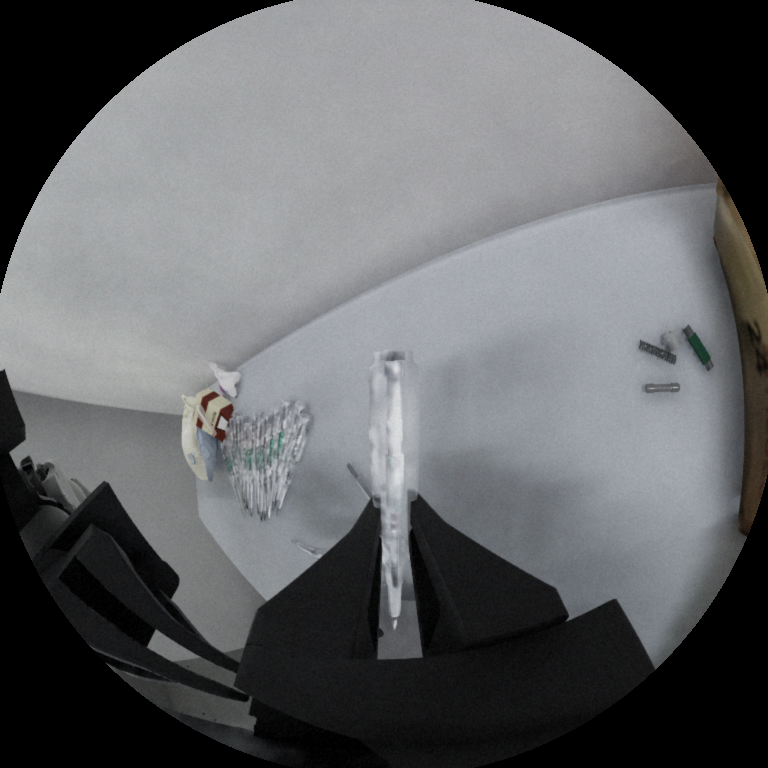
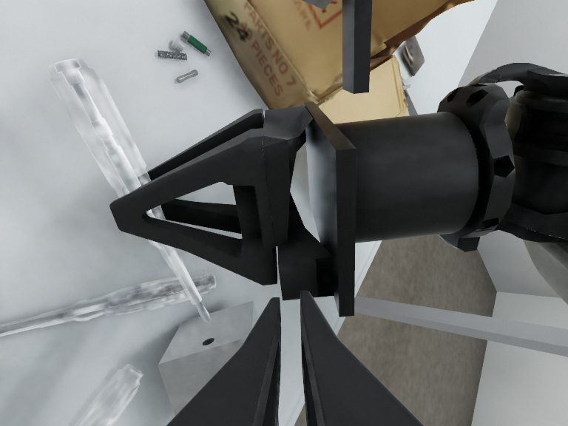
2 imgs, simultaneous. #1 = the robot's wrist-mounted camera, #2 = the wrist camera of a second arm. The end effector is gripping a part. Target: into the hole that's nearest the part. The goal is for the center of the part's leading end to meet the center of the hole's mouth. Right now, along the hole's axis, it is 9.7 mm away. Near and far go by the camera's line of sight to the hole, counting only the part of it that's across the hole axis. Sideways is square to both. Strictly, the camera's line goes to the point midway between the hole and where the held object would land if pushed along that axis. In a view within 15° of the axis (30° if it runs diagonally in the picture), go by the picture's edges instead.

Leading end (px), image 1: (394, 627)
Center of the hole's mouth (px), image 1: (377, 632)
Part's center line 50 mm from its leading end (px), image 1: (394, 574)
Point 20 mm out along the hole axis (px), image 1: (389, 616)
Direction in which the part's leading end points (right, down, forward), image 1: [0.02, 0.99, 0.14]
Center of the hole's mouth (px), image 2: (208, 341)
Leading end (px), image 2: (207, 320)
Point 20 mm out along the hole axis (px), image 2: (198, 310)
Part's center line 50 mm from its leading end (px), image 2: (172, 255)
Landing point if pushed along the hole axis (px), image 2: (212, 335)
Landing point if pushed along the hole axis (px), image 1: (388, 635)
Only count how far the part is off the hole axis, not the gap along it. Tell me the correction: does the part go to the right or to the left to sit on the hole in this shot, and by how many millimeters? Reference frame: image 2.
To the left, 3.4 millimeters
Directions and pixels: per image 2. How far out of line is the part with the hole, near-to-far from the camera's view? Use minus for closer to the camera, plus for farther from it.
+5.6 mm
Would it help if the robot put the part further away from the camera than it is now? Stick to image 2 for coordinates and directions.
No
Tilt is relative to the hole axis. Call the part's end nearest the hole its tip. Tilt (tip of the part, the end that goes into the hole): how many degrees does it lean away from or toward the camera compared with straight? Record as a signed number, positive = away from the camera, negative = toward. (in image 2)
18°
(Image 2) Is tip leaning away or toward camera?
away
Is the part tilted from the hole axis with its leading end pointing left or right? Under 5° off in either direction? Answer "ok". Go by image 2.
Right
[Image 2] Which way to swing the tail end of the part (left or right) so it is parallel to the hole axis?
Right
